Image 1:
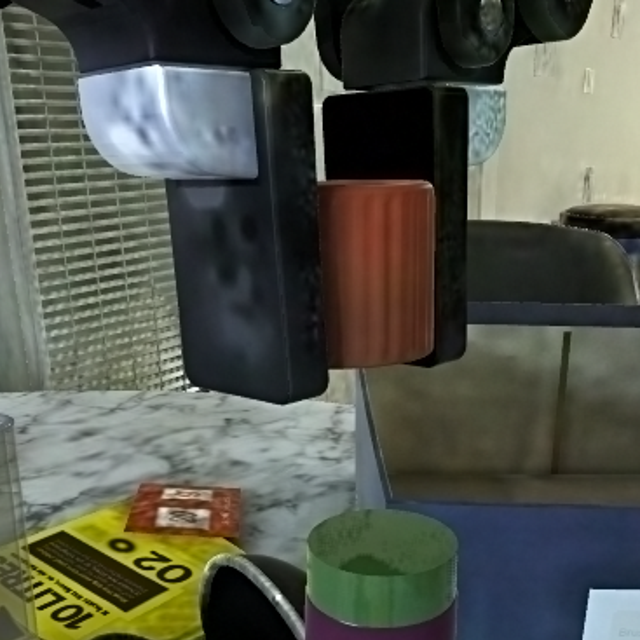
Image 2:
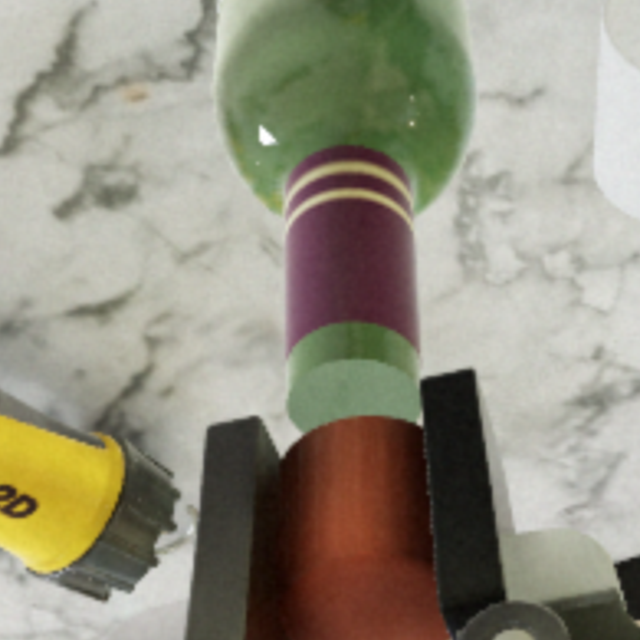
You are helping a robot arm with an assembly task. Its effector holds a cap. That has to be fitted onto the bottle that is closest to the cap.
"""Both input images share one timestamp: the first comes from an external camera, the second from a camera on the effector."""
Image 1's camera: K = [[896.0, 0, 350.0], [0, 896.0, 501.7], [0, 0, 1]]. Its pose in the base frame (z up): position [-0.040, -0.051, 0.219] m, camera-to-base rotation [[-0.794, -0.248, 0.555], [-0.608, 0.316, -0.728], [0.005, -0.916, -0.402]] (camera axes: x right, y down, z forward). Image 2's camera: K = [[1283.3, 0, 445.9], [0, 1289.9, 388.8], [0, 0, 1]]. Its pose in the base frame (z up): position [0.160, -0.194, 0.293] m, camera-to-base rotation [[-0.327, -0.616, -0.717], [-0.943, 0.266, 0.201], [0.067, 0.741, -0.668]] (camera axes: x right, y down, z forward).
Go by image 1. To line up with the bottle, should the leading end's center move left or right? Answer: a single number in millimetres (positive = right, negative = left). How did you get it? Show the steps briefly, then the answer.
Leading end at (346, 351), bottle at (382, 539)
Gap along the axis ≈ 23.3 mm
Pushed straight on, it lands at (345, 505)
Its miss has a component of 37.2 px left
Scale that way ≈ 7.03 px/mm
Offset = 37.2 / 7.03 = 5.3 mm
=> 5.3

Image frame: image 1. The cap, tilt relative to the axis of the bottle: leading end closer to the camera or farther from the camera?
closer

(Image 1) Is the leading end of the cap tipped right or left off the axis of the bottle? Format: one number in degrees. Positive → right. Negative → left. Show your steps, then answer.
Leading end at (346, 351)
20 mm back along its center line: (342, 197)
If it were straight, that would be at (346, 198)
The difference has a component of 4.2 px left
At about 7.74 px/mm, that's 4.2 / 7.74 = 0.5 mm
Its back end leans asin(0.5 / 20) = 1° that way, so its leading end points right
=> 1

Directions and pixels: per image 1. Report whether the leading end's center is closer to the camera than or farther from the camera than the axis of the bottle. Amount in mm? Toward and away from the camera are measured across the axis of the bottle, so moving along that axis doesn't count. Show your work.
Image 1: leading end at (346, 351), bottle at (382, 539)
Image 2: leading end at (368, 477), bottle at (354, 406)
Let g be the gap along the axis, d the offset away from image 1's camera, and s the offset to the right in image 1
s ≈ -5.3 mm
In image 1 it looks 25.8 mm out along the axis: 0.9 g + 0.44 d + 0.01 s = 25.8
In image 2 it looks 9.4 mm out along the axis: 0.75 g - 0.56 d + 0.35 s = 9.4
Solving: g = 23.3 mm, d = 11.1 mm
=> 11.1 mm farther
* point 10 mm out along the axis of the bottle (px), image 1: (384, 471)
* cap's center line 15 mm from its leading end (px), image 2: (371, 568)
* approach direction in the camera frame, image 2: [-0.07, -0.74, 0.67]
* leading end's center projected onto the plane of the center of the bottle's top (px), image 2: (363, 349)
